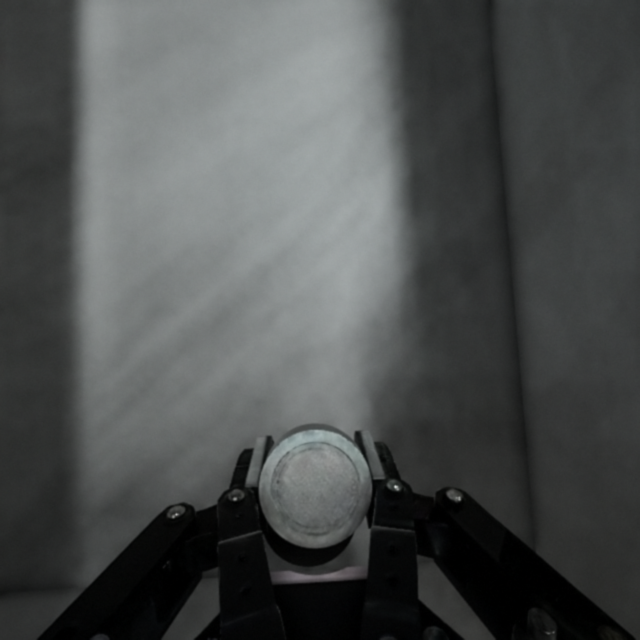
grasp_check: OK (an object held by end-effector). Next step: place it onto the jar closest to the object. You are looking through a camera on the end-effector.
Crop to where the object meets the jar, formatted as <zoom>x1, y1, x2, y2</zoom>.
<zoom>100, 280, 460, 640</zoom>
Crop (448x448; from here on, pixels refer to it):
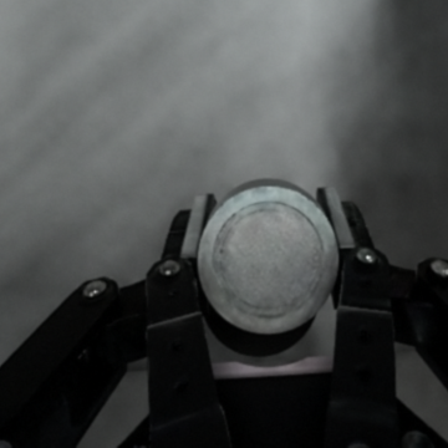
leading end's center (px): x=267, y=244
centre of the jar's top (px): x=260, y=294
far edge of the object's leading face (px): x=272, y=312
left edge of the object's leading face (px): x=202, y=250
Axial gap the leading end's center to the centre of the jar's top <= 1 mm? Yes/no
no
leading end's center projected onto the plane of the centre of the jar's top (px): x=266, y=231
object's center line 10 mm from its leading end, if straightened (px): x=268, y=256
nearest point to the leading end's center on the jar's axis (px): x=261, y=313
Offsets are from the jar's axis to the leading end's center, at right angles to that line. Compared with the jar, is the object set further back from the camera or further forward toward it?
Further forward
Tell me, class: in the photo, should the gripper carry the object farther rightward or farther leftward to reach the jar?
It should carry it farther leftward.
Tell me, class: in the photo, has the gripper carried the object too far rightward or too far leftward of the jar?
It has carried it too far rightward.
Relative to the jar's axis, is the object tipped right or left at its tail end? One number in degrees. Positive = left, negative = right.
1
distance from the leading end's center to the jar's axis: 21 mm
